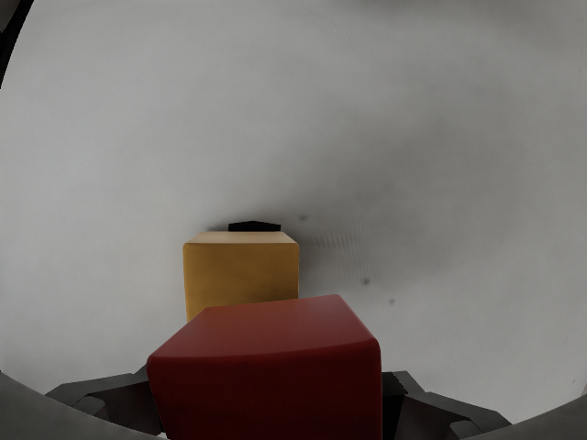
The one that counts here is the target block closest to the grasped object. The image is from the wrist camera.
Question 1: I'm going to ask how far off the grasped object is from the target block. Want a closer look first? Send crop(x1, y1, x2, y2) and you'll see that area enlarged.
crop(130, 100, 470, 440)
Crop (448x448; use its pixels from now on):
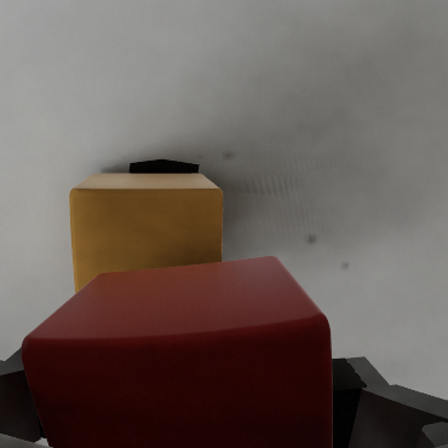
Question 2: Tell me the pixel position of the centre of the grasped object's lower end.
(197, 348)
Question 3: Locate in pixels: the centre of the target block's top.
(147, 264)
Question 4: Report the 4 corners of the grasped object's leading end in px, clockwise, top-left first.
(97, 271), (277, 253), (290, 408), (128, 422)
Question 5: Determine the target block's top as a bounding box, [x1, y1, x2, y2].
[67, 188, 224, 331]
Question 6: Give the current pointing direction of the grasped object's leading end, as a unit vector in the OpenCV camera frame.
[-0.01, 0.04, 1.00]
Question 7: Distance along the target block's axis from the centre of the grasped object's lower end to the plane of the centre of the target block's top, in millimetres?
25 mm
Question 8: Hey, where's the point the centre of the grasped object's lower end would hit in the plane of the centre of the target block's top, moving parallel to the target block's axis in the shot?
(187, 309)
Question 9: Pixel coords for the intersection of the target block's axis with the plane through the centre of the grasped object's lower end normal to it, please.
(147, 297)
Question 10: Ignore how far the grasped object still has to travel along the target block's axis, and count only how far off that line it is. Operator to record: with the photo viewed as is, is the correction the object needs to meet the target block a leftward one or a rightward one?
Leftward
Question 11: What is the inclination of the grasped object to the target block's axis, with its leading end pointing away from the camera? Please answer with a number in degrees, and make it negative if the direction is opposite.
7.2
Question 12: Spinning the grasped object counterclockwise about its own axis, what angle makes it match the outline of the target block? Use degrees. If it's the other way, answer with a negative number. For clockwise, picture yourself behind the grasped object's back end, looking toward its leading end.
-7.0
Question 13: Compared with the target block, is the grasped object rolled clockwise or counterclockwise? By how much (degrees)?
Counterclockwise, 7.0°
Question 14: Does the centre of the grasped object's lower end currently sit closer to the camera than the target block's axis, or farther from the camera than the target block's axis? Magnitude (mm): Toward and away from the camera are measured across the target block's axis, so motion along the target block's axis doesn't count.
Farther, 17 mm
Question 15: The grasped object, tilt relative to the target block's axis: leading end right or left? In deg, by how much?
Right, 8.4°
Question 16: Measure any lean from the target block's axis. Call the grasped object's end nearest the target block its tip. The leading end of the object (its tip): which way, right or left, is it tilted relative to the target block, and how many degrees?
Right, 8.4°
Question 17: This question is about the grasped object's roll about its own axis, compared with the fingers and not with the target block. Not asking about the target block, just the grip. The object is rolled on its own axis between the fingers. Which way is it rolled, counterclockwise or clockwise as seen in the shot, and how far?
Counterclockwise, 10.0°
